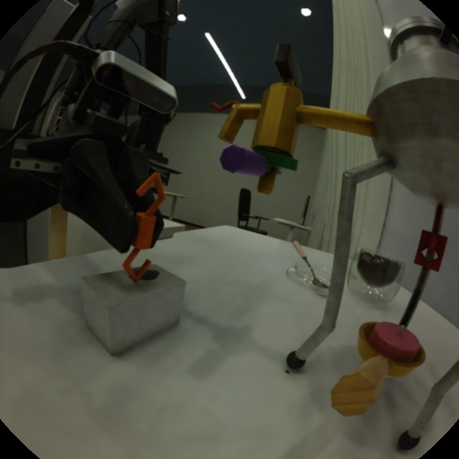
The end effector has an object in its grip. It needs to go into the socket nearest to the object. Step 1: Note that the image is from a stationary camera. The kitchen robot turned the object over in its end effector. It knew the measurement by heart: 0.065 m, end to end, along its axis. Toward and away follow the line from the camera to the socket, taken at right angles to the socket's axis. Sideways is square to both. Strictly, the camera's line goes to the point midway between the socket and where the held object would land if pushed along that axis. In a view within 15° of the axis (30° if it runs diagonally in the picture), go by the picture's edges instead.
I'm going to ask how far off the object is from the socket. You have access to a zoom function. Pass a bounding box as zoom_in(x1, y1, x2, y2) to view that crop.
zoom_in(10, 150, 240, 380)
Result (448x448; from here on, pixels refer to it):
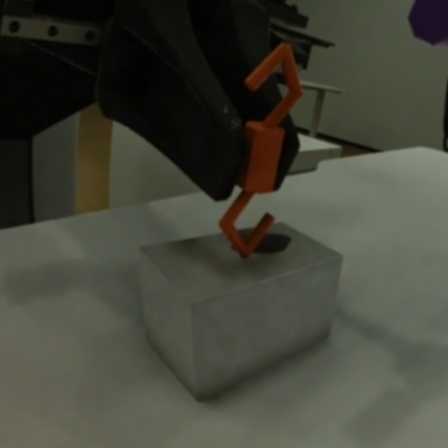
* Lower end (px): (244, 257)
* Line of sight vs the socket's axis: 65°
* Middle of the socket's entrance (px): (262, 242)
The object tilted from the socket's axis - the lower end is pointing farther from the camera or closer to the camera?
Farther
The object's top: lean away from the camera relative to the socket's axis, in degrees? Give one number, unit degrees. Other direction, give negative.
-3
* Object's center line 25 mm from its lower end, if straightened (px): (252, 180)
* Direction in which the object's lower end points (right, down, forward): [-0.28, 0.95, 0.16]
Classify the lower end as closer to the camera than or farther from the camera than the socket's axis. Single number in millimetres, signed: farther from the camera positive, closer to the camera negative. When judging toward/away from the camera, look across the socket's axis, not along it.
-17.8
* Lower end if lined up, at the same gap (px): (263, 236)
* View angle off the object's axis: 60°
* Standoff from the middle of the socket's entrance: 2.4 mm
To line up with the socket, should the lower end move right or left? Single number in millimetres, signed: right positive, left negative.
5.7
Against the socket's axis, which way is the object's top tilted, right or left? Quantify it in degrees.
2° right
